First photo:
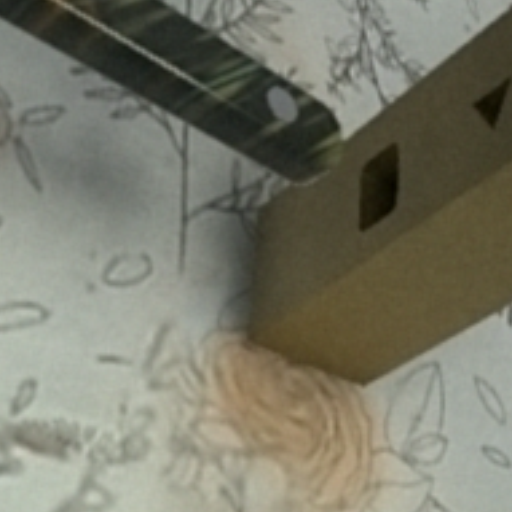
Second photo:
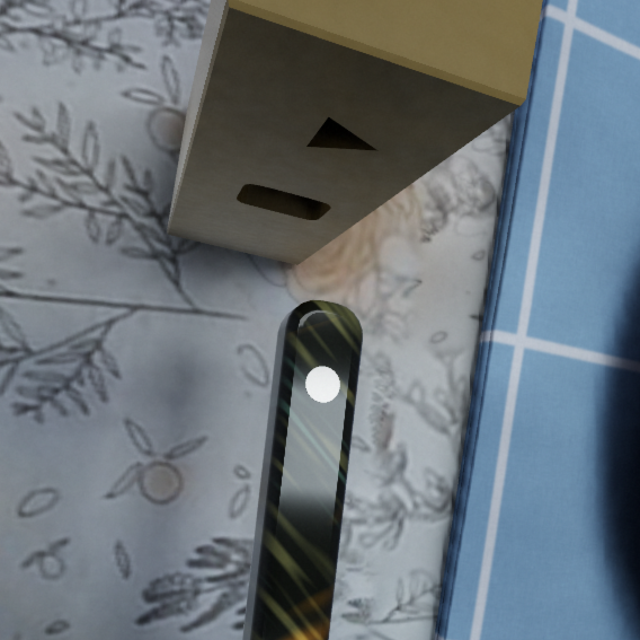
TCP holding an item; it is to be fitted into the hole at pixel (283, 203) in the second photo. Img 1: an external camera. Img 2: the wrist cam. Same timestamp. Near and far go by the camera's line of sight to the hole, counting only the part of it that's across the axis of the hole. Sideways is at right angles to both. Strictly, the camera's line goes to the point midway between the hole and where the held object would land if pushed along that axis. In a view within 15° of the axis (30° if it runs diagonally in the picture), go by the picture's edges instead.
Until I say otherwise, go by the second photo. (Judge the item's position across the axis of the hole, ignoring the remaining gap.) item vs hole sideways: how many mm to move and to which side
9.1 mm, left
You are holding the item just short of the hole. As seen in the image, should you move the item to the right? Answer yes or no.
No
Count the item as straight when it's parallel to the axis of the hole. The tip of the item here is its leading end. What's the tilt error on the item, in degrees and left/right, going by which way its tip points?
3° left
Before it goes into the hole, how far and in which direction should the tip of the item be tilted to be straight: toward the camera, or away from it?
5° toward the camera
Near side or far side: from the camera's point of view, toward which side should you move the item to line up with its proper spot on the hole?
Far side
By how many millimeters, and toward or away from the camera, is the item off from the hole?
6.8 mm toward the camera.
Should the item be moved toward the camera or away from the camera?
away from the camera
